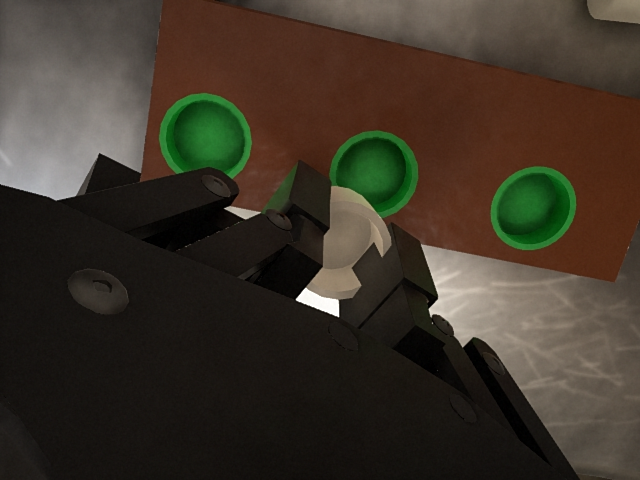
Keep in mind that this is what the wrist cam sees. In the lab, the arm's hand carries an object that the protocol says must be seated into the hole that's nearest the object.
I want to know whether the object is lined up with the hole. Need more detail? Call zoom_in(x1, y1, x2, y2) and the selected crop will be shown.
zoom_in(210, 80, 470, 340)
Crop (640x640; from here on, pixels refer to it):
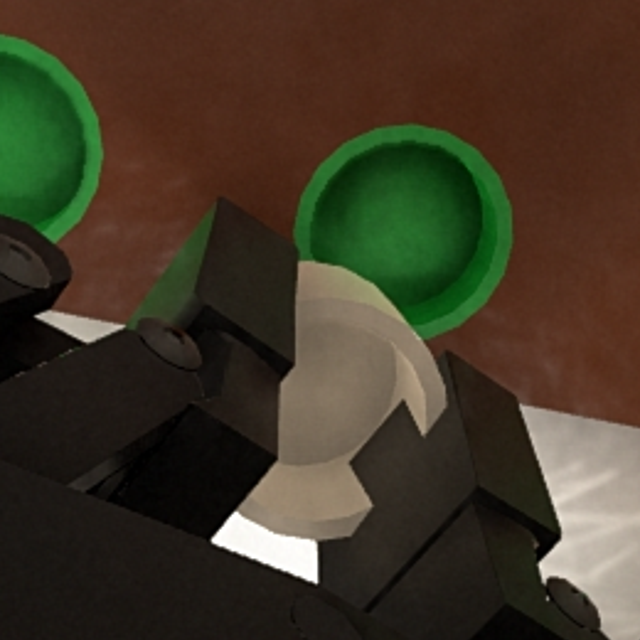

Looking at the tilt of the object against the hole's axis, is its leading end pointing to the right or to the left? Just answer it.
Left

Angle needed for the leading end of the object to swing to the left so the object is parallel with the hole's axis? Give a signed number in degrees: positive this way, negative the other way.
-4

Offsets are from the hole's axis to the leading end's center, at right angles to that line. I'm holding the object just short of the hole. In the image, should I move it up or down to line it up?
up

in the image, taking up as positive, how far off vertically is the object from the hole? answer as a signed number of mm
-5.6 mm

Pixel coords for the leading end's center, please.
(300,369)

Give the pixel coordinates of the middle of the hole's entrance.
(403,235)

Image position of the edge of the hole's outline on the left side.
(309,236)

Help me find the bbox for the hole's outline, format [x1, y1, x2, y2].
[309, 140, 497, 327]

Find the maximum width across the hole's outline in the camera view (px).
189 px

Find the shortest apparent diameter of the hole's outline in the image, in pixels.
182 px

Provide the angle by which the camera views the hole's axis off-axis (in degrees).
13 degrees

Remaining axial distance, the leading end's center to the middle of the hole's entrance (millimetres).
Hard to tell from nearly end-on: about 25 to 41 mm. A look from the side would help.

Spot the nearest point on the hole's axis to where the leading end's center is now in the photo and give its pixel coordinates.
(448,302)

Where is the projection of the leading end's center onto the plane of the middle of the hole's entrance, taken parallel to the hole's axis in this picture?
(285,290)

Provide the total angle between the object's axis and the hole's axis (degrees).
4 degrees
